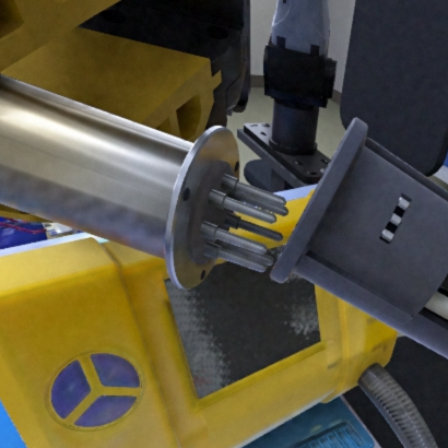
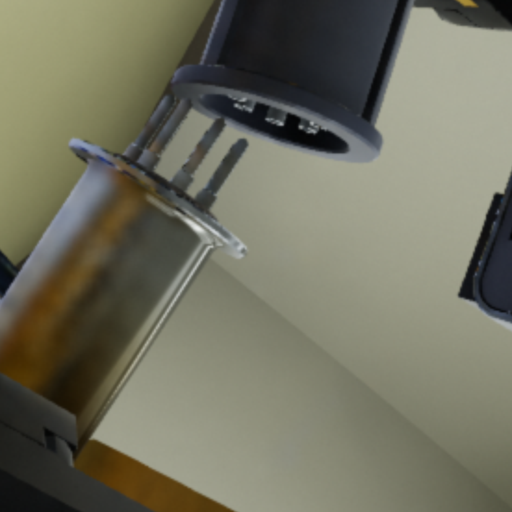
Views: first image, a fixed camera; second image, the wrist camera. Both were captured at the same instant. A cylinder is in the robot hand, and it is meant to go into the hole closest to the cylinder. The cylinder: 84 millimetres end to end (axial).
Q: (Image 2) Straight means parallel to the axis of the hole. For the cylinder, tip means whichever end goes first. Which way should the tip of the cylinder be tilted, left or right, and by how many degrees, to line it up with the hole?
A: Left, 14 degrees
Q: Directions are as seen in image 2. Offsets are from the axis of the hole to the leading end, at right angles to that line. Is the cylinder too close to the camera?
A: No.
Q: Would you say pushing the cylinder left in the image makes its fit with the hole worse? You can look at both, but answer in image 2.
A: Yes
